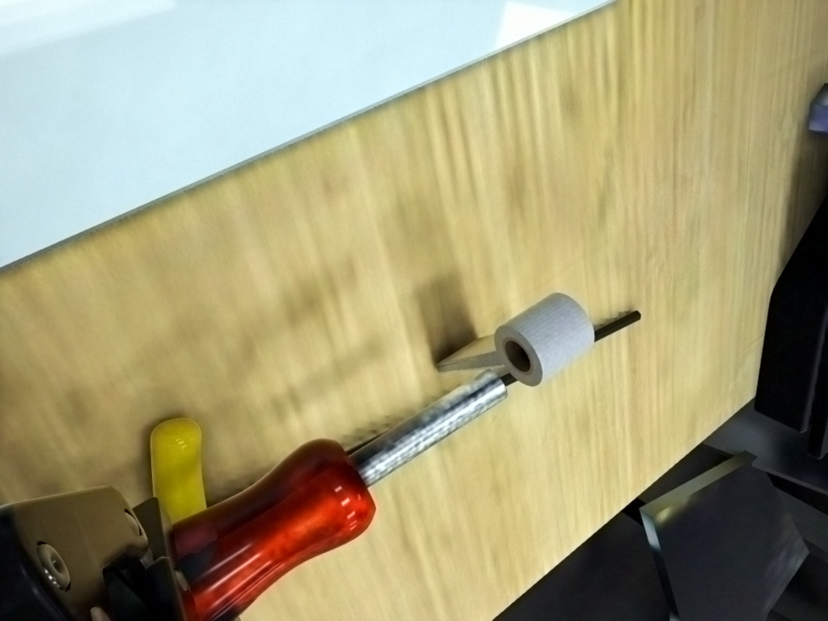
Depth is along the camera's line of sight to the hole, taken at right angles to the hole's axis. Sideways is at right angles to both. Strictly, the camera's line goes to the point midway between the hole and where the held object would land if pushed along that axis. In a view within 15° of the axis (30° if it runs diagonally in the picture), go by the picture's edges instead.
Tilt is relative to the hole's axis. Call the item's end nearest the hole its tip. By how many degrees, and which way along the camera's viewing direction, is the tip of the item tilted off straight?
7° toward the camera
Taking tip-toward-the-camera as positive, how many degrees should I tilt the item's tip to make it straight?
-7 degrees
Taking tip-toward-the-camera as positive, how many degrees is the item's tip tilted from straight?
7 degrees
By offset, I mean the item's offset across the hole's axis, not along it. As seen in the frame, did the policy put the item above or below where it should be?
Below
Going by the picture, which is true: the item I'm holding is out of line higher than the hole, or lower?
lower
